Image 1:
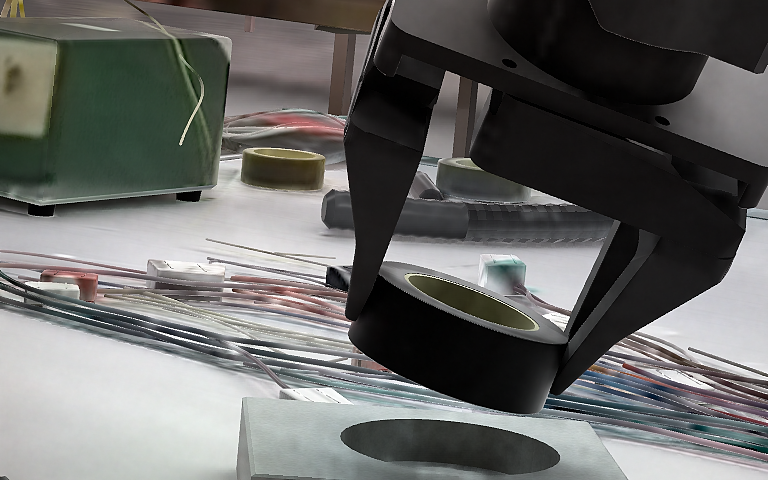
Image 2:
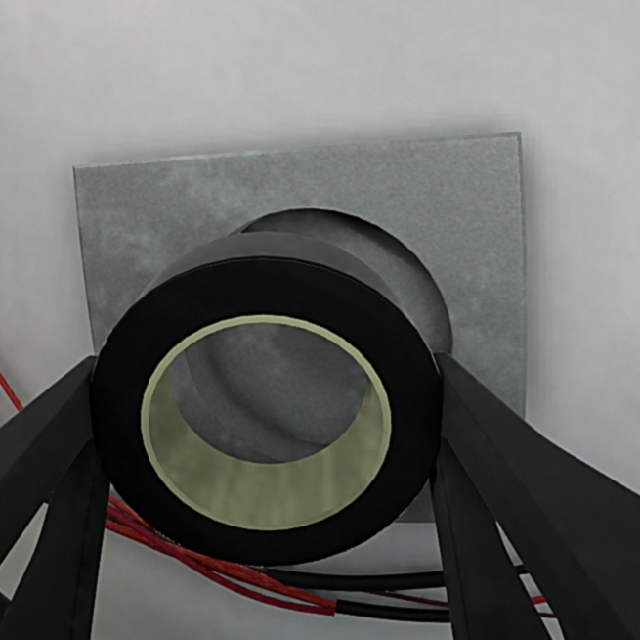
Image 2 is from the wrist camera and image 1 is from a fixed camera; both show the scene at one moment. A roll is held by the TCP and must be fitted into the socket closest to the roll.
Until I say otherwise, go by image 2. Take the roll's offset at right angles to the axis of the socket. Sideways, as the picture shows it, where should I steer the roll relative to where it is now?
Further right

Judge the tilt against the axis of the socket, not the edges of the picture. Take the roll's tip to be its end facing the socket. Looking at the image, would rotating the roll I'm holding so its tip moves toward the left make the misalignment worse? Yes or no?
Yes
